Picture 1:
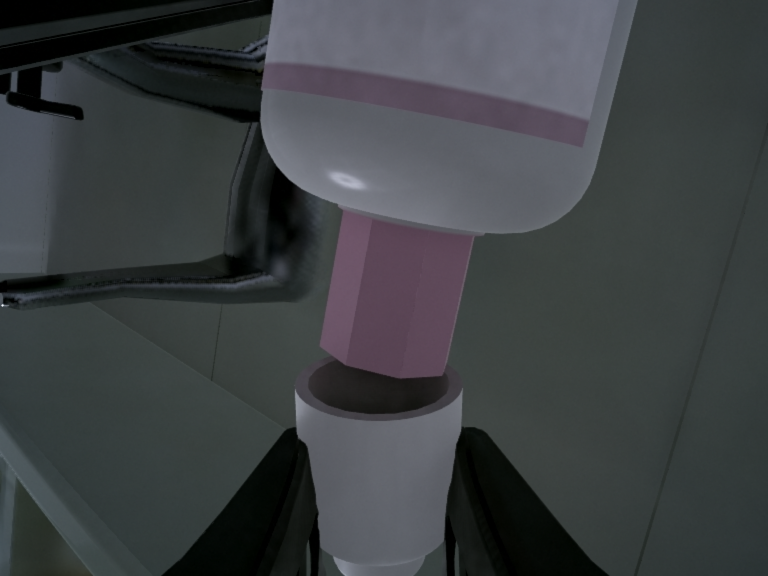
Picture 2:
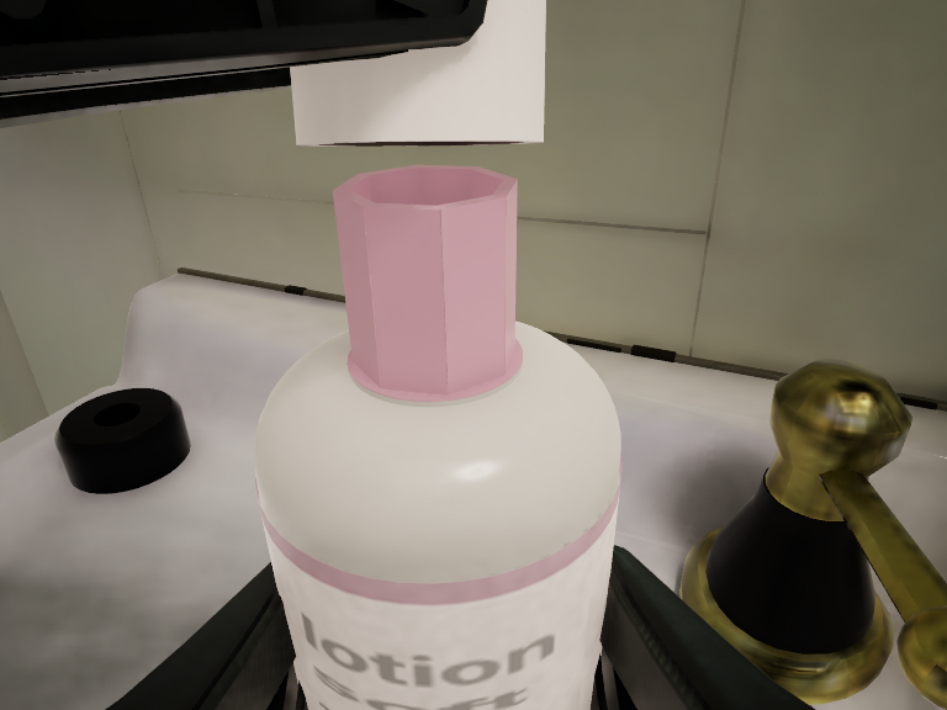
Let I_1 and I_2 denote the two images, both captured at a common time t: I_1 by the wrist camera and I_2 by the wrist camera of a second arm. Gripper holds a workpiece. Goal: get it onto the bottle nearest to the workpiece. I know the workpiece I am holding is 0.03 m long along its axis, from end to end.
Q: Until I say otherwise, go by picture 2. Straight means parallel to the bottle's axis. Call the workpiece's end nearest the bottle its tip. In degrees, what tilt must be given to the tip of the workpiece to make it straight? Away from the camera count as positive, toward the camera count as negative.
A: +11°
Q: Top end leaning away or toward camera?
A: away
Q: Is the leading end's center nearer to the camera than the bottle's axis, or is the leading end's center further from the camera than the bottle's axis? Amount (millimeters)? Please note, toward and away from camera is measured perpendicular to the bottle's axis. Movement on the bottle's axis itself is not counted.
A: nearer, 0.2 mm
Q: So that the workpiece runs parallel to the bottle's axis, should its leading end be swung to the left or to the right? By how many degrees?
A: right, 1°
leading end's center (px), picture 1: (378, 380)
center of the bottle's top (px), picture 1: (385, 354)
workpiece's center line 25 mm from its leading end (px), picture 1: (379, 531)
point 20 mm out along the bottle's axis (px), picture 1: (360, 482)
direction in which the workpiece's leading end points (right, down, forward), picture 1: [0.00, -0.96, -0.29]
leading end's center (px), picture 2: (421, 143)
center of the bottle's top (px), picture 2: (425, 184)
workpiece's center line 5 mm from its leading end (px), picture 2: (419, 88)
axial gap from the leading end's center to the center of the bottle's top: 4.0 mm
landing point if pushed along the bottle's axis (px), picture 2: (423, 184)
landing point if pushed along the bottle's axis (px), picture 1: (383, 354)
